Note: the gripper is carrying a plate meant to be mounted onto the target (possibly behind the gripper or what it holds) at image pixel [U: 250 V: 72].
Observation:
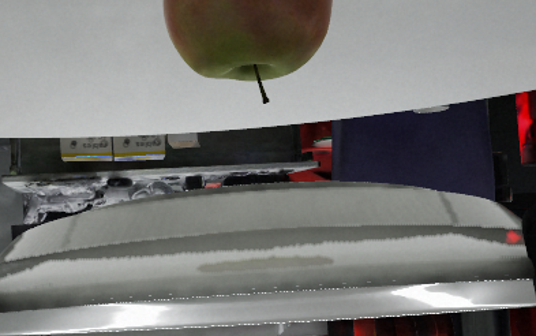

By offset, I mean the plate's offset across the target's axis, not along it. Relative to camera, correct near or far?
Far
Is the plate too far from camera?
No
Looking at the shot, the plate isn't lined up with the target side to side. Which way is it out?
Left
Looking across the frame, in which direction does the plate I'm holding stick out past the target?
To the left.
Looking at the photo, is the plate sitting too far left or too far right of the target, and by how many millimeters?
Too far left, 3 mm
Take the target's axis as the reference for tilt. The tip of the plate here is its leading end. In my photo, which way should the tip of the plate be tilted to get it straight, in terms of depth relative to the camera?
Toward the camera
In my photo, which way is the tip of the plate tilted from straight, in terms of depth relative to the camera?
Away from the camera
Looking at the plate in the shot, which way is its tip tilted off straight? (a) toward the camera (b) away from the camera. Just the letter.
b
